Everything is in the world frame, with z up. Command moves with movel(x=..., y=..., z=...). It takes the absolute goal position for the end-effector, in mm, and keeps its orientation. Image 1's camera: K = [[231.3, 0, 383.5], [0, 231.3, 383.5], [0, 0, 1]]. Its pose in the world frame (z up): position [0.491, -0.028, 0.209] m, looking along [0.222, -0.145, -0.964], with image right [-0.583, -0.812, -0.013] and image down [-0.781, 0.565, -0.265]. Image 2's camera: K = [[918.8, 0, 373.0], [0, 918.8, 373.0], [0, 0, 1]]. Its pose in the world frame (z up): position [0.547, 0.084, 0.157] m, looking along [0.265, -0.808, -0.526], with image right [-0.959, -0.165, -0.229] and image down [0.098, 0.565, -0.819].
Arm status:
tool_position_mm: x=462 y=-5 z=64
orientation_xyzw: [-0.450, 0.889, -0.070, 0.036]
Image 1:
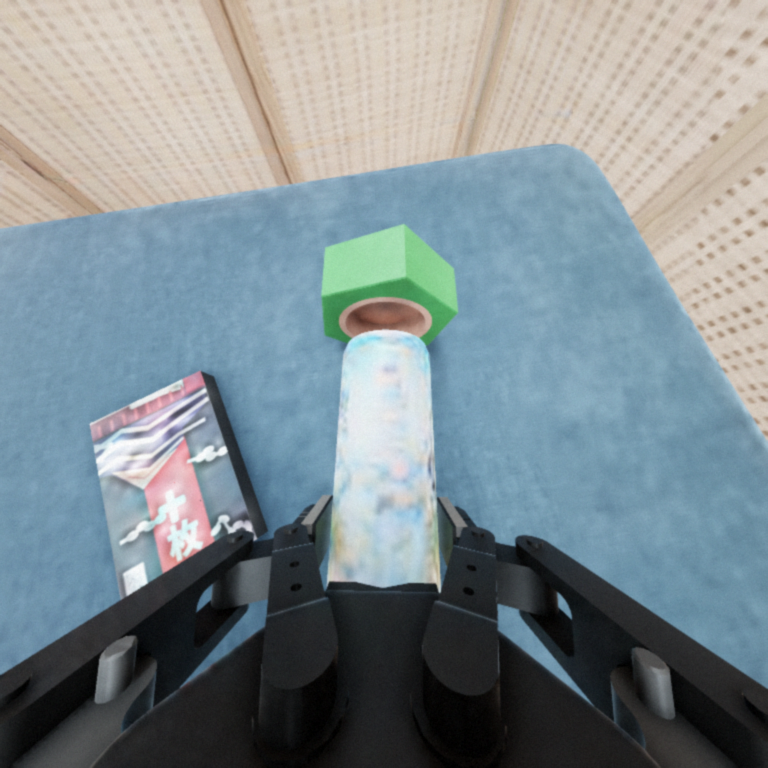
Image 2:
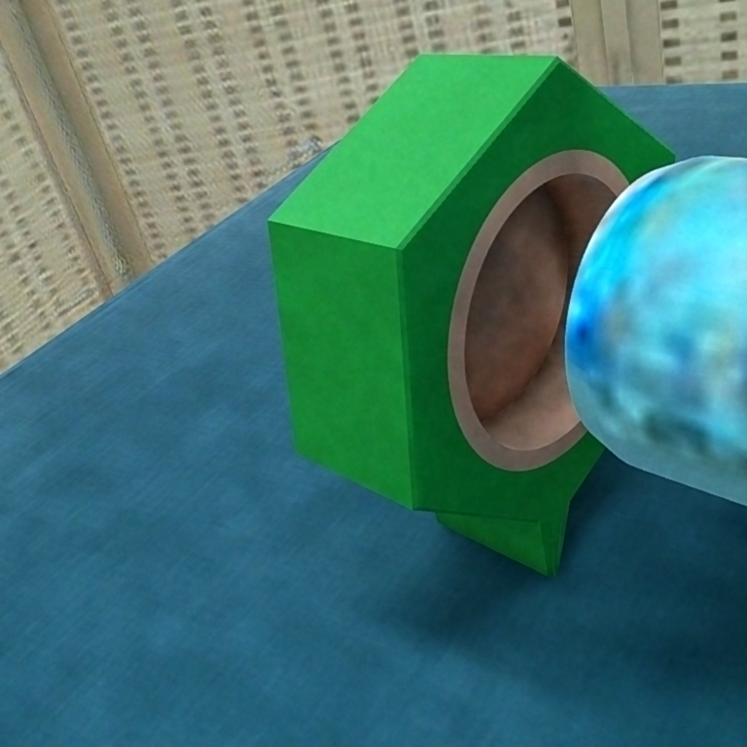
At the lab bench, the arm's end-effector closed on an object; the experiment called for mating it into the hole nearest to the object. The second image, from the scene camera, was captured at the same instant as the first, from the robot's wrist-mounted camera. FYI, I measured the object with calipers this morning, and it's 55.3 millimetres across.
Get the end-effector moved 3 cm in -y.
movel(x=462, y=-35, z=64)
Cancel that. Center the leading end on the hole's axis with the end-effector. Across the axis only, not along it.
movel(x=462, y=-4, z=58)
